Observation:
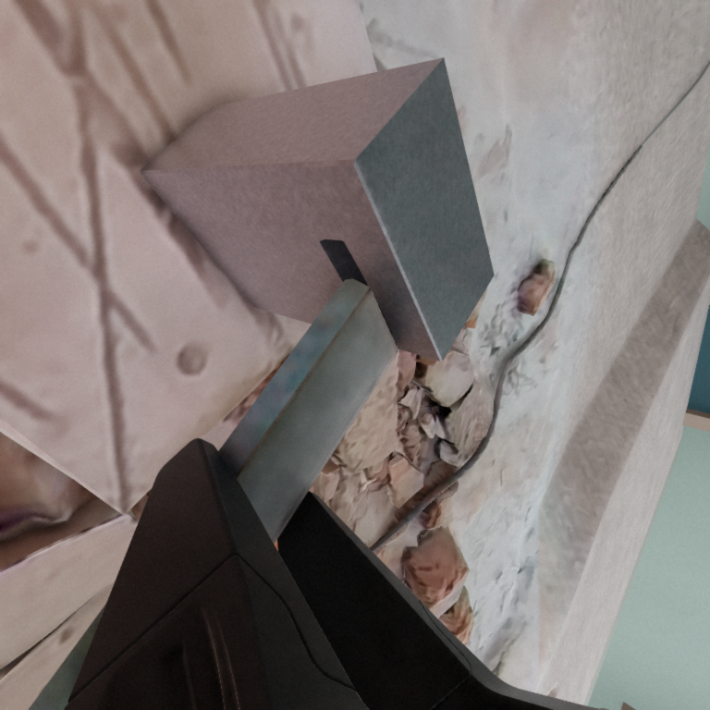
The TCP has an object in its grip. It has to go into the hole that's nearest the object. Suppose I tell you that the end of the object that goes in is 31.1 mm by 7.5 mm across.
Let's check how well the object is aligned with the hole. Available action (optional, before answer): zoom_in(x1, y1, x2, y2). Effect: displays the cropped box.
zoom_in(150, 160, 560, 570)
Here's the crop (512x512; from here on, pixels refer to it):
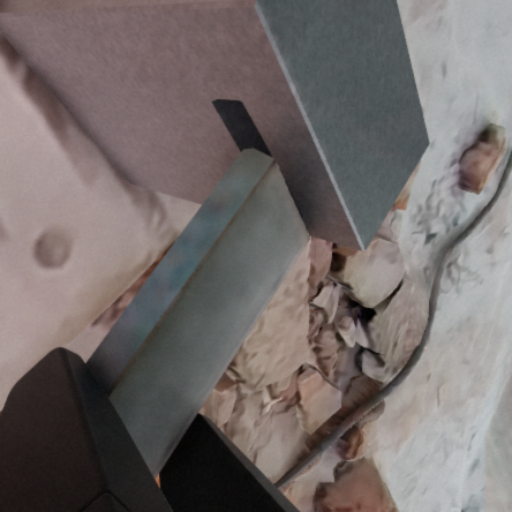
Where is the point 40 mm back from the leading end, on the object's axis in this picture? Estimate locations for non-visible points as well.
[158, 375]
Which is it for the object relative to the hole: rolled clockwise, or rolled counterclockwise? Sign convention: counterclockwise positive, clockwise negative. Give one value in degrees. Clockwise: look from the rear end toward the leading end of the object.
-14
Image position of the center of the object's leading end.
[282, 195]
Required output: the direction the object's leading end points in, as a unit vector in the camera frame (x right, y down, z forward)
[0.55, -0.81, 0.20]
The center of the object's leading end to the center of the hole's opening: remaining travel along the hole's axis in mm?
3 mm
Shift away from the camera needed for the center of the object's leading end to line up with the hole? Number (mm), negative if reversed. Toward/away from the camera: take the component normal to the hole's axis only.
0
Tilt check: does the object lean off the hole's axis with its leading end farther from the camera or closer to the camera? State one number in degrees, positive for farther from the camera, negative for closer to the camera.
-9
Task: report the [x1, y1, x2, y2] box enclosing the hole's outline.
[214, 99, 302, 218]
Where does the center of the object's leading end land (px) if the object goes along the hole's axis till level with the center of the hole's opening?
[289, 184]
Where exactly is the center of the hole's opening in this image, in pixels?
[261, 163]
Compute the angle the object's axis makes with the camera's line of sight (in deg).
73 deg
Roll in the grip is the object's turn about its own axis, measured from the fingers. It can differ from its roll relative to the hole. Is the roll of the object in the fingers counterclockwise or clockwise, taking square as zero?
clockwise
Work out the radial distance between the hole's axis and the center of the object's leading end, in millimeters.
7 mm
